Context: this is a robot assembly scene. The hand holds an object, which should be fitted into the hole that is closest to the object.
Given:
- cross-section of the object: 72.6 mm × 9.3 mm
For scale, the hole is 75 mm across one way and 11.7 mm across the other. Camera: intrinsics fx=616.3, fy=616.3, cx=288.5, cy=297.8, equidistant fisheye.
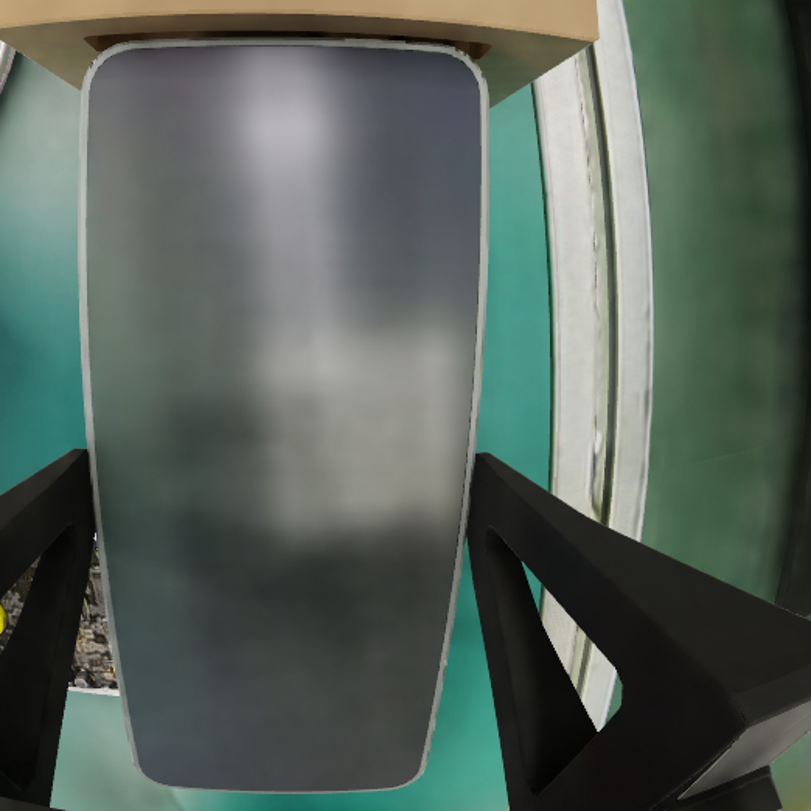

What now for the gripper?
Move the object 0.0022 m away from the camera. Then guide it straight in.

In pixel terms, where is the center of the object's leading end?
[285, 43]

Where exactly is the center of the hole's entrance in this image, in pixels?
[286, 40]

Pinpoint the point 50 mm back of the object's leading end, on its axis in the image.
[282, 319]

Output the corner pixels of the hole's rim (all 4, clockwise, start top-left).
[80, 36], [494, 44], [477, 61], [99, 53]

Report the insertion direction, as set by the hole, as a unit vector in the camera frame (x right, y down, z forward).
[0.03, -0.99, -0.10]

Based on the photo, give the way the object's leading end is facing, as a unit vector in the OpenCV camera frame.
[0.01, -0.99, -0.11]

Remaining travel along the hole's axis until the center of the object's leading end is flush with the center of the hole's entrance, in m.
0.0012 m

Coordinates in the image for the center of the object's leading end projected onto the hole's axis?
[286, 46]

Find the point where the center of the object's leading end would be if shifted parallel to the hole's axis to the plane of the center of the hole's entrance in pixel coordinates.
[285, 37]

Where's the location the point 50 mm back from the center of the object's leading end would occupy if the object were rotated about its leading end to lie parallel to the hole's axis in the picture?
[277, 320]
